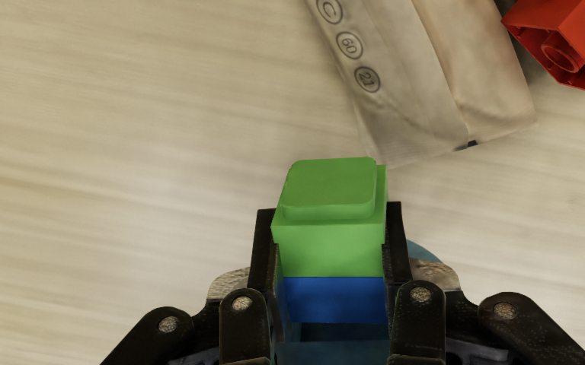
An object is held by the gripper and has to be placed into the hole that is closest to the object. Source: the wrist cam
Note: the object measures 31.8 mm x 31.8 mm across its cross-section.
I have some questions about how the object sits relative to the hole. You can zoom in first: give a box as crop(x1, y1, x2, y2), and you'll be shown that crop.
crop(220, 115, 470, 365)
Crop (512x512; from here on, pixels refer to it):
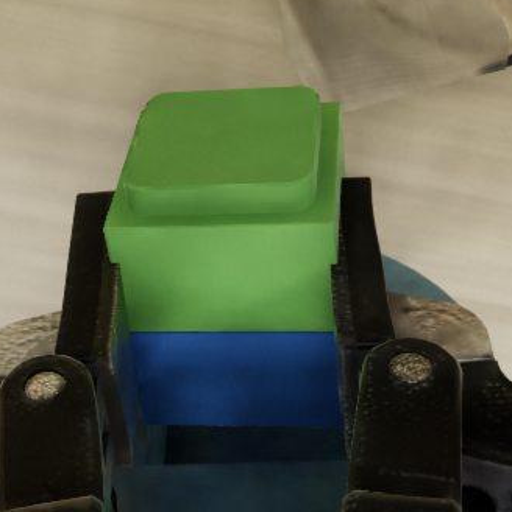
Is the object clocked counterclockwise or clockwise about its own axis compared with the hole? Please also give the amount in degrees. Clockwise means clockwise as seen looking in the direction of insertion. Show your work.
Across its leading end, its midline runs from (159, 354) to (352, 355)
Matched to the hole, that would run from (158, 360) to (352, 349)
So it's rolled about 4° clockwise
=> clockwise, 4°
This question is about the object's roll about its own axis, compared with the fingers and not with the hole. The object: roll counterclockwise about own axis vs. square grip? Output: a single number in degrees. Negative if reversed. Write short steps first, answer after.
Across its leading end, its midline runs from (159, 354) to (352, 355)
Square in the fingers, that would run from (158, 361) to (352, 348)
So it's rolled about 6° clockwise
=> -6
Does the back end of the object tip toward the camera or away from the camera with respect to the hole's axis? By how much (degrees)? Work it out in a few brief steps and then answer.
If it were straight, the object would be seen about 45° from end-on
It's seen about 48° from end-on
Its back end leans 48 - 45 = 3° away from the camera, so its leading end points toward the camera
=> away, 3°
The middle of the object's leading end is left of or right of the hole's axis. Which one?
right
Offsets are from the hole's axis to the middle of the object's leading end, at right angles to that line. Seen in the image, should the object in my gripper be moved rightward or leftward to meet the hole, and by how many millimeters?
Leftward, 1.5 mm
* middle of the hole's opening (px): (248, 384)
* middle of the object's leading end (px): (254, 355)
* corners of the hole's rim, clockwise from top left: (158, 320), (342, 312), (354, 459), (143, 465)
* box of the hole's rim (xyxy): [143, 312, 354, 465]
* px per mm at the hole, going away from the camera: 4.5
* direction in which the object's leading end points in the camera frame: [0.15, 0.84, 0.52]
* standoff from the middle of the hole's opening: 4.9 mm
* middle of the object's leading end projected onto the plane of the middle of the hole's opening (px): (257, 376)
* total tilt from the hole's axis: 2°
